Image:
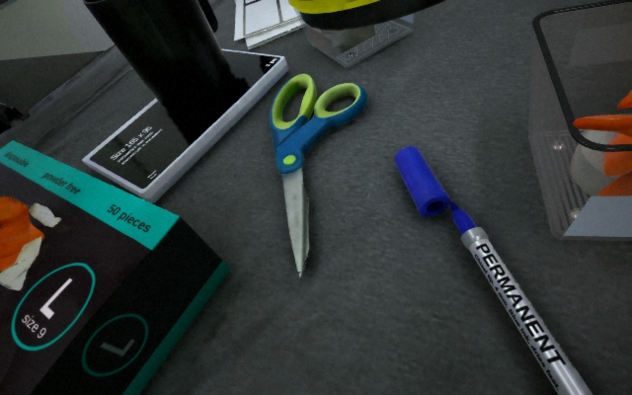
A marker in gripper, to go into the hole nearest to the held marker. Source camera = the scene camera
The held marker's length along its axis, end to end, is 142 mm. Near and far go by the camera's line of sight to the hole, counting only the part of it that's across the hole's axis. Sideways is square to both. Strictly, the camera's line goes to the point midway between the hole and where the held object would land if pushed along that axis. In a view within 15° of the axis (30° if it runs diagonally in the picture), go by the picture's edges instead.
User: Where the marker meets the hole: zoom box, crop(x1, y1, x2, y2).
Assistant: crop(390, 160, 490, 260)
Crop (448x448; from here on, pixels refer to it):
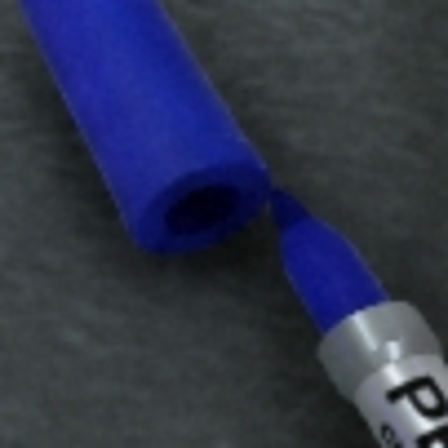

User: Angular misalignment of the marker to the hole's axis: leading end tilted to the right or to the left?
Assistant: left

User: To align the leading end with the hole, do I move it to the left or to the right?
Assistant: left

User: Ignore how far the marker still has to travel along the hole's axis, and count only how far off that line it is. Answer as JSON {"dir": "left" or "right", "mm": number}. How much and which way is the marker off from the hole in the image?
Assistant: {"dir": "right", "mm": 8.8}
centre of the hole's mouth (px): [202, 210]
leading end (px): [274, 192]
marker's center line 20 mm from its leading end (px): [353, 315]
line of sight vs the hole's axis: 58°
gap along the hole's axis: 2.5 mm
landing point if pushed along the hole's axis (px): [265, 177]
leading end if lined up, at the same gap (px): [210, 225]
